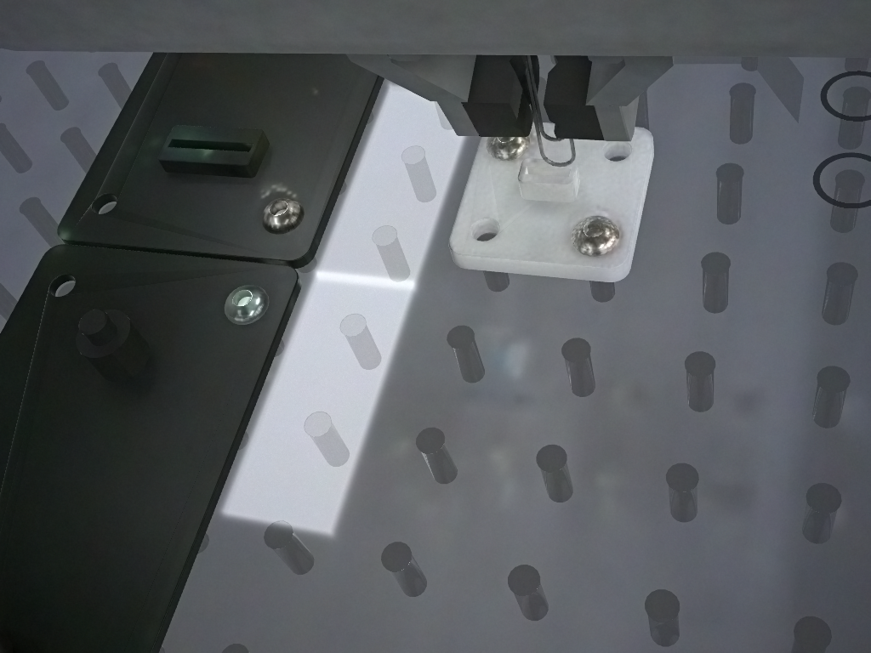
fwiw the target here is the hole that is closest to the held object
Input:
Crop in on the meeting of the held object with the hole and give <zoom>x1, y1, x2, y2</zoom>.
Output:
<zoom>470, 30, 640, 200</zoom>
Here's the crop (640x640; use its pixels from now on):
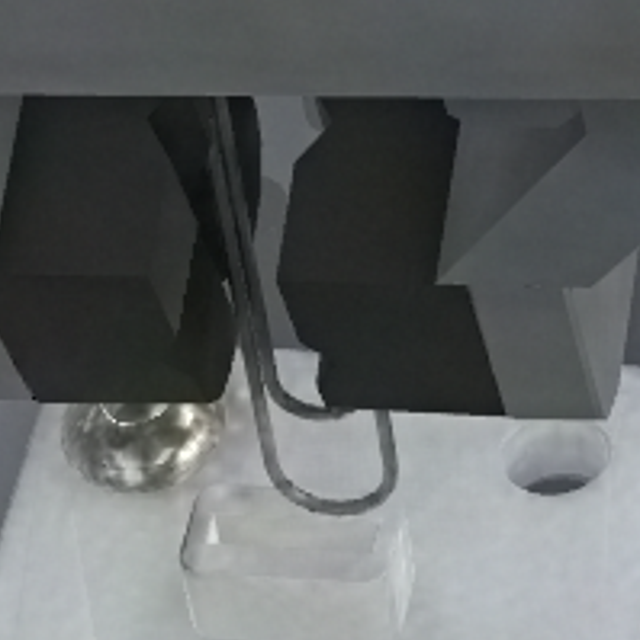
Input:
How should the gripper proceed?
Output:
Move the held object 2.9 mm to the left and 1.7 mm further from the camera. Then guide it straight in.
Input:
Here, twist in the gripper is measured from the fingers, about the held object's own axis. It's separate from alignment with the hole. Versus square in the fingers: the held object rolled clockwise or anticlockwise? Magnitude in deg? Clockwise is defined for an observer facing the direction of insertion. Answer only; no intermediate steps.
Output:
0°
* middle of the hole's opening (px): [290, 531]
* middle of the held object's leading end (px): [339, 514]
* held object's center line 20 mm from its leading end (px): [293, 254]
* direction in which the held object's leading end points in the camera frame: [0.22, 0.57, 0.79]
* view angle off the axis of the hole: 42°
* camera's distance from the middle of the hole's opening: 23.5 cm
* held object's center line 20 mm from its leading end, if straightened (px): [296, 262]
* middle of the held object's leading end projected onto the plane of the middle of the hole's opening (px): [344, 543]
